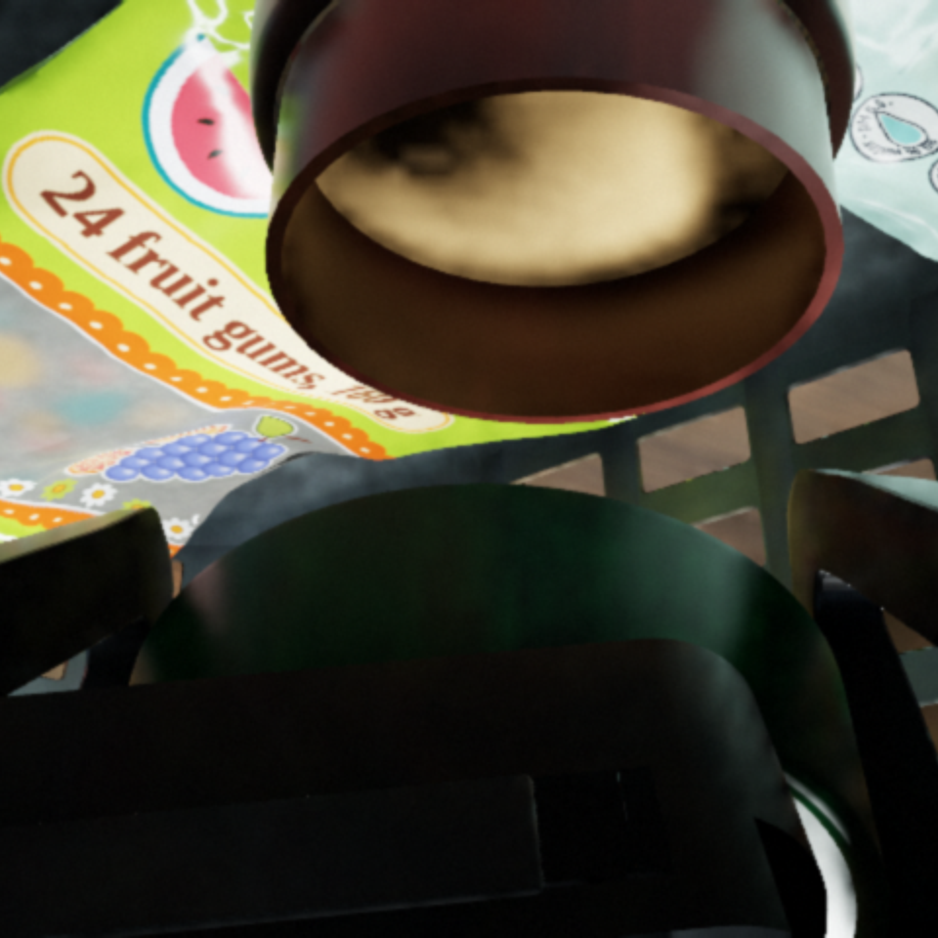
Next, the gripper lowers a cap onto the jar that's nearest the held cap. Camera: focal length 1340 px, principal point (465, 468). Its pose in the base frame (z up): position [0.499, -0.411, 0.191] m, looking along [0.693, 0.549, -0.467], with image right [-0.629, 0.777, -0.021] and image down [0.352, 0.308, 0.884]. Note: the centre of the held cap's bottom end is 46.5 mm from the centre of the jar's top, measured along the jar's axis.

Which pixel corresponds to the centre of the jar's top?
(550, 283)

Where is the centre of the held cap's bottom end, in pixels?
(485, 751)

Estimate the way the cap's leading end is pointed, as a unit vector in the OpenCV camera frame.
[0.02, -0.64, 0.77]

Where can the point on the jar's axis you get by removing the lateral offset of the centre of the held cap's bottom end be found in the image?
(555, 717)

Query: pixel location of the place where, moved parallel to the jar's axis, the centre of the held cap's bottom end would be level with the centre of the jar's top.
(490, 339)

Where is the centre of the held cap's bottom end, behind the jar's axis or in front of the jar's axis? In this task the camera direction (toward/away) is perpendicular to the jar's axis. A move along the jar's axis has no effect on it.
Behind

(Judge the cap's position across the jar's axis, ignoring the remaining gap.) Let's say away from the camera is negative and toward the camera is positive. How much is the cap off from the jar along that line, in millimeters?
-10.7 mm

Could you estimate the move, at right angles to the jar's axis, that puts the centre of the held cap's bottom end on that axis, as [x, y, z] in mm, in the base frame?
[-12.2, -2.2, 0.0]

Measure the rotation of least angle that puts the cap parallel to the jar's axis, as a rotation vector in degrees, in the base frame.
[-14, 17, 0]

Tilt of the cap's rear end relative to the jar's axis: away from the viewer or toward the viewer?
Toward

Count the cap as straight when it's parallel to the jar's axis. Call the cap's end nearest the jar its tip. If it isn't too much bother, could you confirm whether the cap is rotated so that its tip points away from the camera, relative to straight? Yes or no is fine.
Yes

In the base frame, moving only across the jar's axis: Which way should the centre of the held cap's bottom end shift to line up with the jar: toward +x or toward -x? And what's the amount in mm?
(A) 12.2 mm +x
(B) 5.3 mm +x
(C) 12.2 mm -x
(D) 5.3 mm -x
C

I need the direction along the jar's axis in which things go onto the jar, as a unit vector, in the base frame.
[0.00, 0.00, -1.00]

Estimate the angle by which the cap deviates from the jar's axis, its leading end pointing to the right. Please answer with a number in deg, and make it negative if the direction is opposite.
-1

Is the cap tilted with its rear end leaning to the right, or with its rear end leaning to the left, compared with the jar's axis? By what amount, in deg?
1 deg right

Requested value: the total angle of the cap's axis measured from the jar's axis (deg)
22
